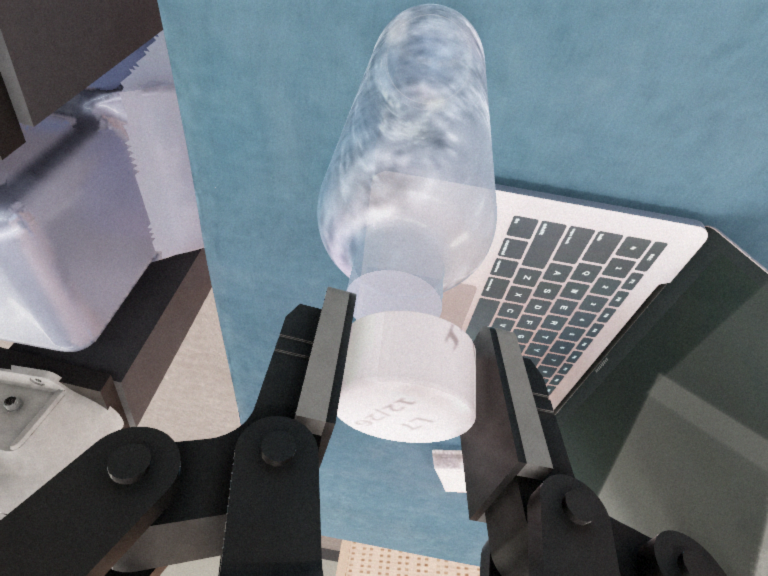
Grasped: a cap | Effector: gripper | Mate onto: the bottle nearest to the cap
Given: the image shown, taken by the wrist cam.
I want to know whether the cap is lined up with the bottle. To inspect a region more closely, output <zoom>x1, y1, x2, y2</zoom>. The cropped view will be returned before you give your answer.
<zoom>300, 220, 570, 490</zoom>
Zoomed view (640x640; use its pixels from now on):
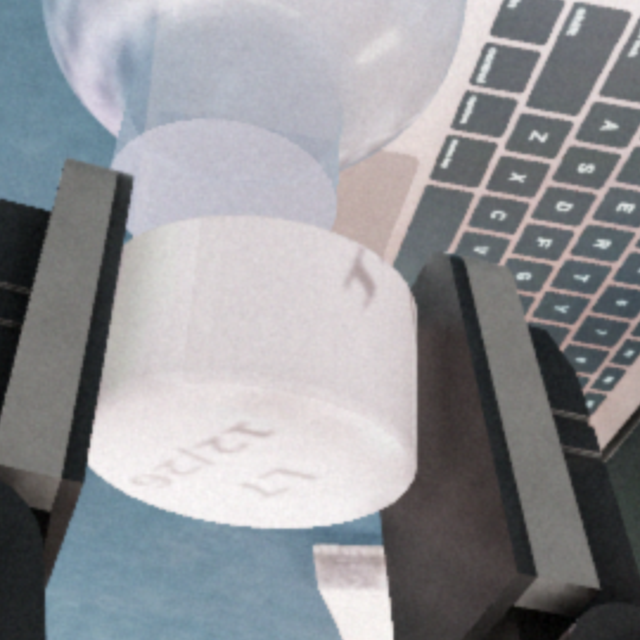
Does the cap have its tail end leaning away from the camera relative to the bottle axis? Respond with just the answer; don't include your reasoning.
yes
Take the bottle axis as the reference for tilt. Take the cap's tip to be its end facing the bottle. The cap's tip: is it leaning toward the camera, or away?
toward
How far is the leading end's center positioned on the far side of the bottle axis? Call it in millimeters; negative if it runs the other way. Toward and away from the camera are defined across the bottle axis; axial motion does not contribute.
-1.9
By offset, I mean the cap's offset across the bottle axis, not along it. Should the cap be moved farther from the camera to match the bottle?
Yes
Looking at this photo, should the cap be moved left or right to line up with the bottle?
It should be moved left.
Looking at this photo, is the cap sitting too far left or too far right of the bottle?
It's sitting too far right.
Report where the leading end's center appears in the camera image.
(255, 306)
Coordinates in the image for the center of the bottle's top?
(220, 200)
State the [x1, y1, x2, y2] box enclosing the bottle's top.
[106, 119, 337, 271]
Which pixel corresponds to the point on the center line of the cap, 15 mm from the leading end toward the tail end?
(241, 444)
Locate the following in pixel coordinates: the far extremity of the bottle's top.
(212, 270)
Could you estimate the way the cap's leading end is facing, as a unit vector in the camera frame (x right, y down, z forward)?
[0.12, -0.78, 0.62]
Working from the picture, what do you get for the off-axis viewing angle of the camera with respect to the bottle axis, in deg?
50°
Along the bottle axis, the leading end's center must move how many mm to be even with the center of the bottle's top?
15.0 mm
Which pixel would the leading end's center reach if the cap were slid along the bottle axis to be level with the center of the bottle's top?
(269, 196)
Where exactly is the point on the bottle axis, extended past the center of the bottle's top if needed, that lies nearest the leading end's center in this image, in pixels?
(202, 309)
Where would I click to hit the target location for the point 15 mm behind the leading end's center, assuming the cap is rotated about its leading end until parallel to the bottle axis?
(239, 438)
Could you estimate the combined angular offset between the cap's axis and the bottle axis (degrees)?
4°
